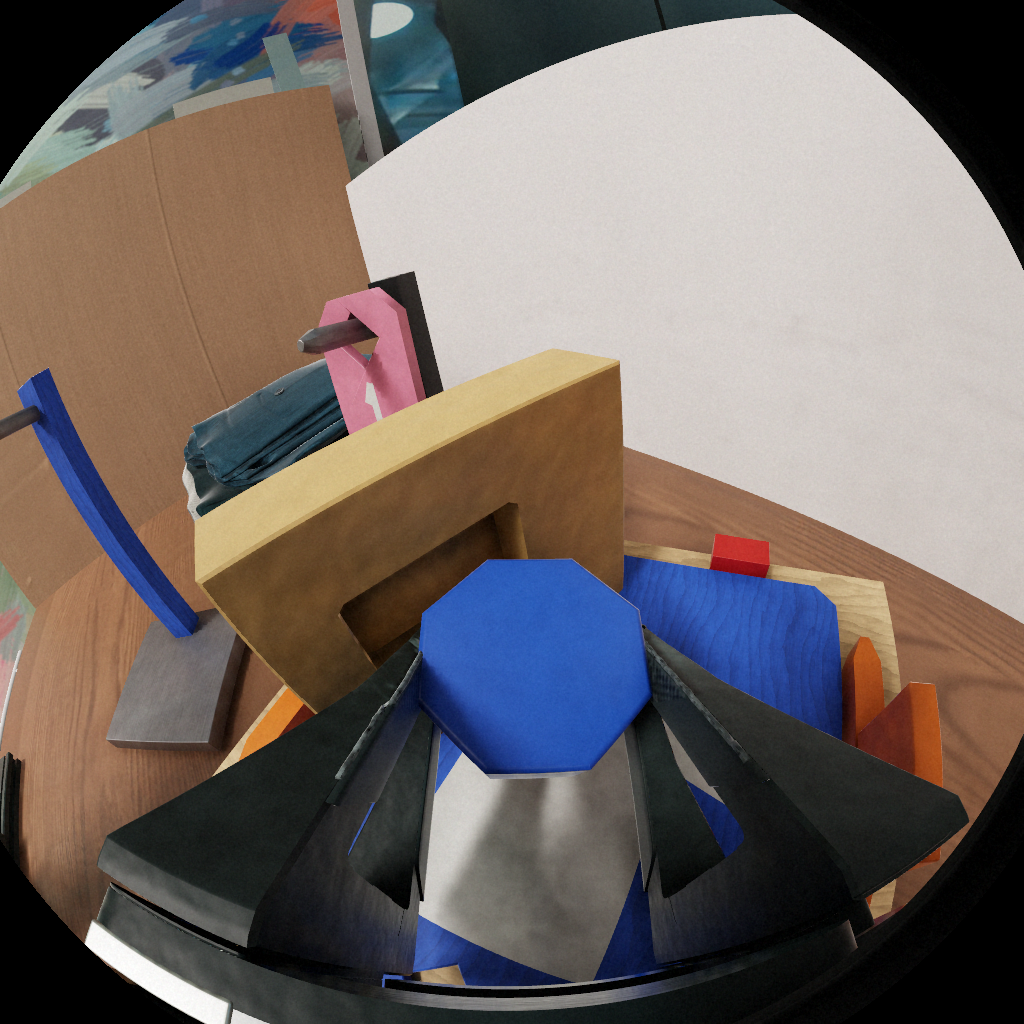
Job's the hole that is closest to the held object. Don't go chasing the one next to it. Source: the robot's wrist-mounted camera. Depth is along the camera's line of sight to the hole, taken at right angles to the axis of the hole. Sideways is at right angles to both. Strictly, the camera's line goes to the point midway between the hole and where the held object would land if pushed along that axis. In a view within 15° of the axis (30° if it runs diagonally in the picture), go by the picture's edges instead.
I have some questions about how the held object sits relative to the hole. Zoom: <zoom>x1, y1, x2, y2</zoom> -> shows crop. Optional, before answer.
<zoom>310, 390, 710, 790</zoom>
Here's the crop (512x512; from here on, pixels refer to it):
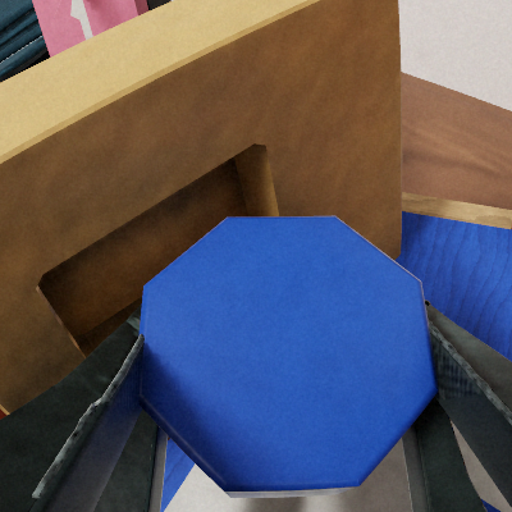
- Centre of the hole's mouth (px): [177, 265]
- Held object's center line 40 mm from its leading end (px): [365, 433]
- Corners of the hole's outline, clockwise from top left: [30, 281], [264, 137], [285, 250], [100, 379]
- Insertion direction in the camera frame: [-0.62, -0.38, 0.68]
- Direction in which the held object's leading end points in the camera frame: [-0.72, -0.55, 0.43]
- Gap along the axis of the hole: 5 mm
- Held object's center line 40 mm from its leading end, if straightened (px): [354, 429]
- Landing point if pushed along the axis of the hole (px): [178, 266]
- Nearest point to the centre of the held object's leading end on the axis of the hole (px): [192, 280]
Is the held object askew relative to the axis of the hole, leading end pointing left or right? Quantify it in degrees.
Left, 1°
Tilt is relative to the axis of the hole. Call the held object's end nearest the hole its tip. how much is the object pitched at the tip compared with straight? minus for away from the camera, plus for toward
+18°
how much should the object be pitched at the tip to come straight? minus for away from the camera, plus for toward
-18°
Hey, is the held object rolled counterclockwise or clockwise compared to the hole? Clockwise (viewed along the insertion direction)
Counterclockwise
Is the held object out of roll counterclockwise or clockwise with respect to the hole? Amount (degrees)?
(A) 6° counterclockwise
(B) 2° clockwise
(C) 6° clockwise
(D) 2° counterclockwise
D
